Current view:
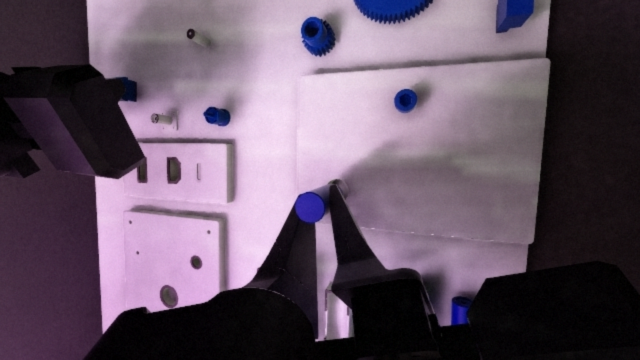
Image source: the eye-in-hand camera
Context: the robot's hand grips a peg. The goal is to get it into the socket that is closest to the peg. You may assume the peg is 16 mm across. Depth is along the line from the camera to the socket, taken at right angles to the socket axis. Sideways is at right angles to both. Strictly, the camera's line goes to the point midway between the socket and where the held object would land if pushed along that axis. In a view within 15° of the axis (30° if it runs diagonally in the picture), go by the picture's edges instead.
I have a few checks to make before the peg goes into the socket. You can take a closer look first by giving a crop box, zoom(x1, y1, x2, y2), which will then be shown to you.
zoom(280, 150, 380, 250)
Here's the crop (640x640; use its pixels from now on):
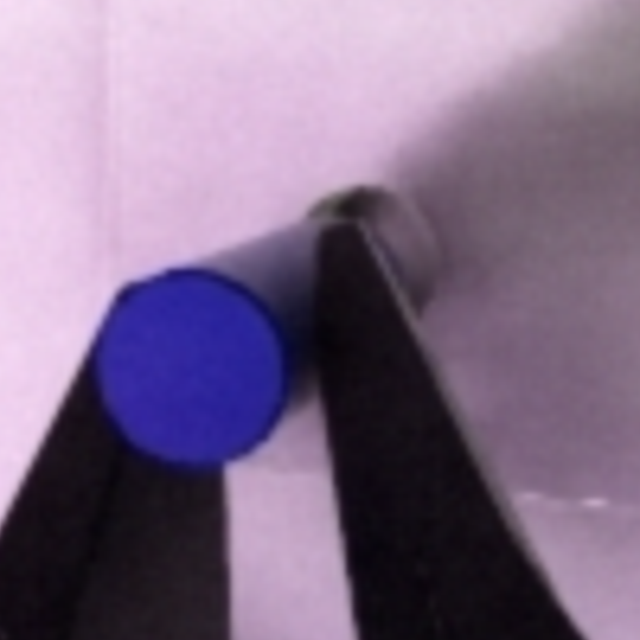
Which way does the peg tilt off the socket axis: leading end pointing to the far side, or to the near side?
far side
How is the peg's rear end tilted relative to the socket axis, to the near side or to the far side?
near side
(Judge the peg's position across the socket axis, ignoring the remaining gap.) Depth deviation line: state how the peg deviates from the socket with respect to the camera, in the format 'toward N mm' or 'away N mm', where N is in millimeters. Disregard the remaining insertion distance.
away 2.0 mm
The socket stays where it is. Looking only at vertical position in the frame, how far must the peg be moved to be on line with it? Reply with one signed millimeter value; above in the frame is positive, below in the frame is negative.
+1.1 mm
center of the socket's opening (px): (363, 263)
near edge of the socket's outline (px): (431, 231)
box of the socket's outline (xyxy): [290, 186, 439, 338]
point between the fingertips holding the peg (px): (250, 285)
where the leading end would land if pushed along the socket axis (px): (352, 279)
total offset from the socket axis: 0.0023 m
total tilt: 2°
